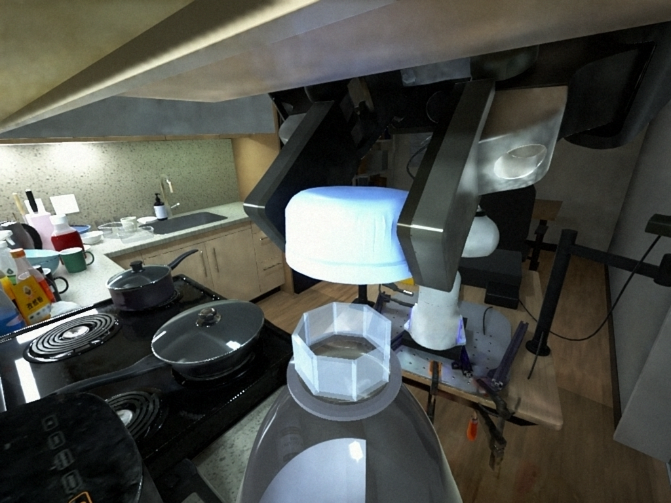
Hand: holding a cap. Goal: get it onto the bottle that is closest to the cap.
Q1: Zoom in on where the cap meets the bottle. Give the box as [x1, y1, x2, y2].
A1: [230, 173, 560, 503]
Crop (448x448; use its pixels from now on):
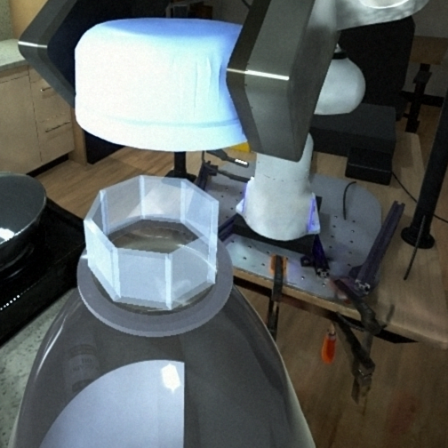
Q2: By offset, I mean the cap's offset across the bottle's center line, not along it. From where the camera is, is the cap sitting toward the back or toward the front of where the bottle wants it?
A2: front
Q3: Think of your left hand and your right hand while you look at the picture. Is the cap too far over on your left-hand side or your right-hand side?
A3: It's too far over on the right-hand side.
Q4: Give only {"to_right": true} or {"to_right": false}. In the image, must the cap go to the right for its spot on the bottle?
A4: {"to_right": false}
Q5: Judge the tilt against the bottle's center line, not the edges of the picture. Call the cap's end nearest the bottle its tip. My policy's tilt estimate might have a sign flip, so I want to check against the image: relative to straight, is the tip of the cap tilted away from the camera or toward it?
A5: The tip is tilted toward the camera.
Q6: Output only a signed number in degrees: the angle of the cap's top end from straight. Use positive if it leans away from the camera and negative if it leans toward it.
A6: 3
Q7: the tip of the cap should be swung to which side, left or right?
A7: right
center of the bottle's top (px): [153, 210]
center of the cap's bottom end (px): [169, 113]
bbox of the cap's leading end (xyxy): [76, 88, 266, 152]
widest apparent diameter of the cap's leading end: 189 px
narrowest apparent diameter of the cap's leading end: 64 px
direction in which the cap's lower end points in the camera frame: [-0.02, 0.95, 0.32]
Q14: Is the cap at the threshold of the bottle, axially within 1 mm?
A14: no
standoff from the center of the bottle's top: 21.1 mm
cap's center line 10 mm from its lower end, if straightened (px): [169, 57]
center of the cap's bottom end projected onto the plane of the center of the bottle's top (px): [170, 214]
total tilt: 4°
